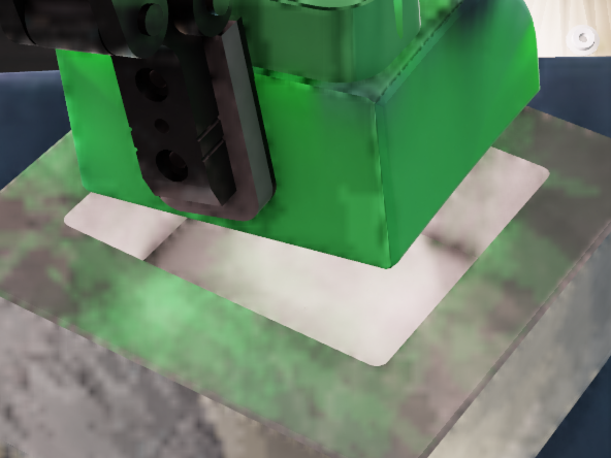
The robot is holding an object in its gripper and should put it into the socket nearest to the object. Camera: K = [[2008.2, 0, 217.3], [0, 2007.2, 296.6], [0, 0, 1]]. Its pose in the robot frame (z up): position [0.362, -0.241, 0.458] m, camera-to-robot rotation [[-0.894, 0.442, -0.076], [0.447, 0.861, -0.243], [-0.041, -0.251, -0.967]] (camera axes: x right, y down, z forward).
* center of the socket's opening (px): (308, 195)
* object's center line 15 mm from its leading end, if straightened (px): (314, 77)

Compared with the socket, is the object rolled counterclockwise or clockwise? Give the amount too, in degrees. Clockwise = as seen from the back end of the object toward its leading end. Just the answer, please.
3° counterclockwise

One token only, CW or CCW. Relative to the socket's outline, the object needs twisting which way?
CW
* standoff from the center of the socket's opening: 7 mm

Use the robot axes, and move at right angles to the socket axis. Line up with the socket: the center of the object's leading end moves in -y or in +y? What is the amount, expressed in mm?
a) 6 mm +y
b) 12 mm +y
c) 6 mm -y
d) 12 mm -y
a

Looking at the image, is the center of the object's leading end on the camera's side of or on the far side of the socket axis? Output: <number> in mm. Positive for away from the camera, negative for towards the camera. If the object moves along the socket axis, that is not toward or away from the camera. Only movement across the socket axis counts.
+8

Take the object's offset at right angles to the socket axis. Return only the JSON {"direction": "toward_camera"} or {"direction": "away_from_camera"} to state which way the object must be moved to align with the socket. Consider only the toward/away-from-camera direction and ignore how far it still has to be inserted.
{"direction": "toward_camera"}
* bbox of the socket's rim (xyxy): [56, 50, 553, 369]

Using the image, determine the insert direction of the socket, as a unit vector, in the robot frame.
[0.26, 0.47, -0.85]
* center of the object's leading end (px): (312, 140)

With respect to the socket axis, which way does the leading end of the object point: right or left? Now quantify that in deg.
7° right

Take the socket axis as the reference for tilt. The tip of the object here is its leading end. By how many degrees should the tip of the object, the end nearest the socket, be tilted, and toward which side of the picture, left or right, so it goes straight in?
7° to the left

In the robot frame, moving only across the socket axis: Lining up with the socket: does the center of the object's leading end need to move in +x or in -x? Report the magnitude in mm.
4 mm +x
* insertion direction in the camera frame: [0.01, 0.73, 0.68]

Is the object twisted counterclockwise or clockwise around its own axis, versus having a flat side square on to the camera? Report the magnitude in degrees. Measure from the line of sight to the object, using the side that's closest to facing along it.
33° clockwise

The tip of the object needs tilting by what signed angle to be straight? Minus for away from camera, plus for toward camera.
-5°

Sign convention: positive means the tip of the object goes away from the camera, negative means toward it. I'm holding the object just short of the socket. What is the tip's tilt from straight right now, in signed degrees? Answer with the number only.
-5

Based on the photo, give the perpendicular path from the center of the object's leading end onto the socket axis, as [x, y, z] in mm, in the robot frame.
[3.5, 5.5, 4.1]
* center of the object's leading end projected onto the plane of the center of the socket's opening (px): (311, 169)
